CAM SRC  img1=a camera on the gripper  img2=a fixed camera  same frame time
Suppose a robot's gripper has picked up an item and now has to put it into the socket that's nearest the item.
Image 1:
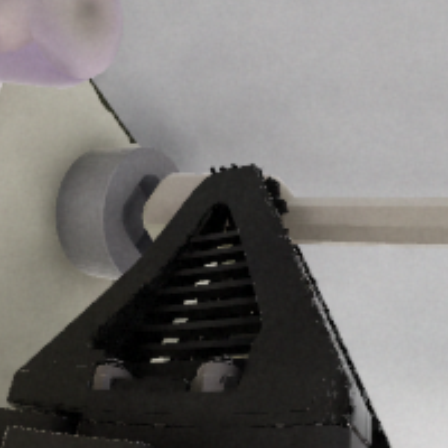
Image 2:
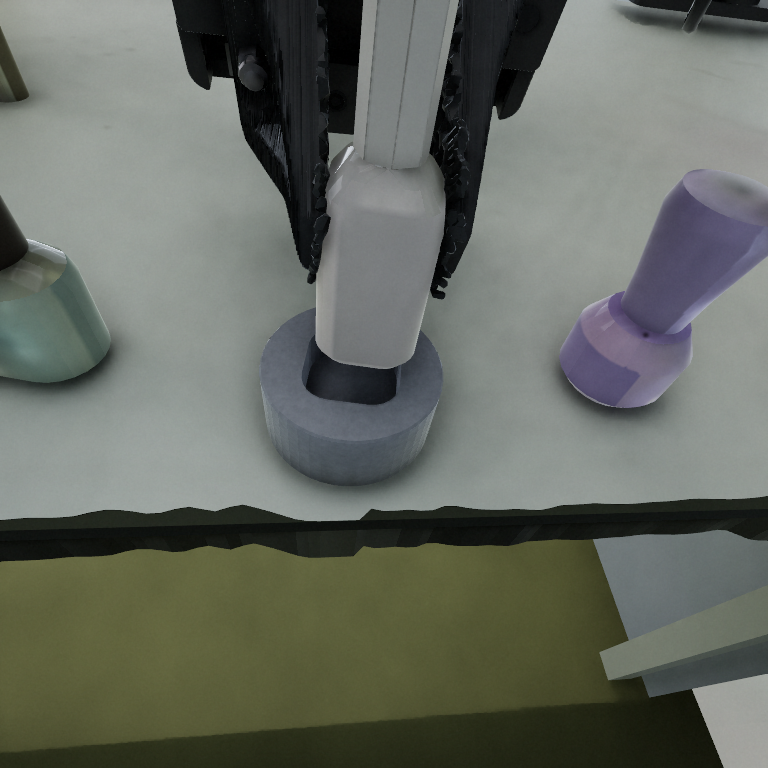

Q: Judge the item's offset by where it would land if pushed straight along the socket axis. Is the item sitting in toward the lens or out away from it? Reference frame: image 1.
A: in
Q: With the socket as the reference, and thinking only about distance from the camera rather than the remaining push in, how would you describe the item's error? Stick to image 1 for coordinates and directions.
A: Closer to the camera than the target
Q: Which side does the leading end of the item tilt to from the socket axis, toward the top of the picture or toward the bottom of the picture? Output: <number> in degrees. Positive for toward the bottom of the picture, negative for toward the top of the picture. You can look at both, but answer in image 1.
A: +0.2
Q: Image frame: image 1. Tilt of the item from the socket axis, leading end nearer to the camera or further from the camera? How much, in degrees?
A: 0.8° further
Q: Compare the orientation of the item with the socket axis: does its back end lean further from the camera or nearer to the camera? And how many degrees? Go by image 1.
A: 0.8° nearer
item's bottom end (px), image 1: (165, 215)
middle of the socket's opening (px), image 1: (149, 215)
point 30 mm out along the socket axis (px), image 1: (231, 220)
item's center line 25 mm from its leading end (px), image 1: (236, 218)
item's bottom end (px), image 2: (366, 336)
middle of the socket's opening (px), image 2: (353, 363)
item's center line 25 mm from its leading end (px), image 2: (378, 243)
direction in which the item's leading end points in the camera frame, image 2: [-0.12, 0.63, 0.77]
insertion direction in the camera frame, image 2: [-0.11, 0.62, 0.77]
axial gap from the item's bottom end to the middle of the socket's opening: 8 mm
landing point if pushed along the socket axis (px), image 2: (363, 360)
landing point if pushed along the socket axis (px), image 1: (144, 214)
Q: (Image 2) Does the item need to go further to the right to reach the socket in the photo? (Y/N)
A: N
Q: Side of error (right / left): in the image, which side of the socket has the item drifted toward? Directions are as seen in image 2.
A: Right
